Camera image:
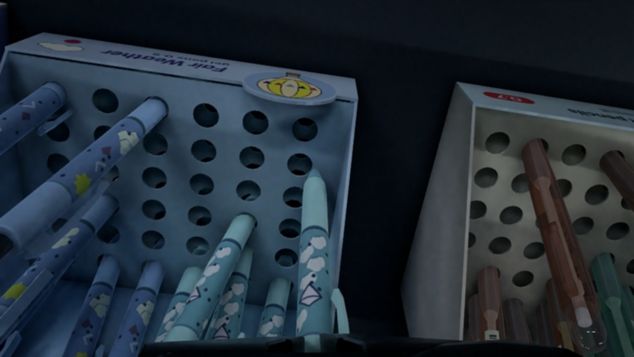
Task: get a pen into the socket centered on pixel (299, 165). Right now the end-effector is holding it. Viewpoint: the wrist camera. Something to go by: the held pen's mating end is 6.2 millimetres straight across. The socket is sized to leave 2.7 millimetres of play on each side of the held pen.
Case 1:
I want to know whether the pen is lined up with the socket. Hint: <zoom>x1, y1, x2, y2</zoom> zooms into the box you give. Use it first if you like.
<zoom>260, 120, 360, 220</zoom>
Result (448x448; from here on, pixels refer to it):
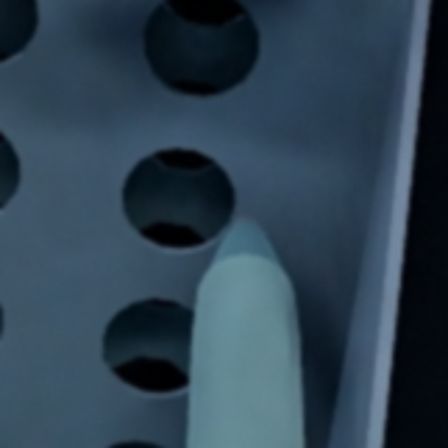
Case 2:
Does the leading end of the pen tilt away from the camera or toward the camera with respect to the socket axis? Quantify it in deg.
6 deg toward
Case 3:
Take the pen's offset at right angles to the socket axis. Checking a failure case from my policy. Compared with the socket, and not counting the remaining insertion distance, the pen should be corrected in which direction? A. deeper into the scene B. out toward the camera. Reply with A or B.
B
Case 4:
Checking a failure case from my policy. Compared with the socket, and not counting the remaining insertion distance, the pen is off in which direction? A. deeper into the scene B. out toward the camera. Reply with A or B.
A
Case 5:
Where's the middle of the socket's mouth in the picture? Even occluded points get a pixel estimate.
(178, 200)
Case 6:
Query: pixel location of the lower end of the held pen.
(245, 224)
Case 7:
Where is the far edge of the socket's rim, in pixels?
(176, 253)
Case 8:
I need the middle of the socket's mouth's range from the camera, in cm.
24.8 cm
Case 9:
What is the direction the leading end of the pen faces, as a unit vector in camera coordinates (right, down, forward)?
[0.00, -0.51, 0.86]
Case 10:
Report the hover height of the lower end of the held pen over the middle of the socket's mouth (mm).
1.7
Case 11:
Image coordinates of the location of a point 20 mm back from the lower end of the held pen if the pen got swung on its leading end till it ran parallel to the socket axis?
(244, 311)
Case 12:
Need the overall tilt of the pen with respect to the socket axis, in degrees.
6
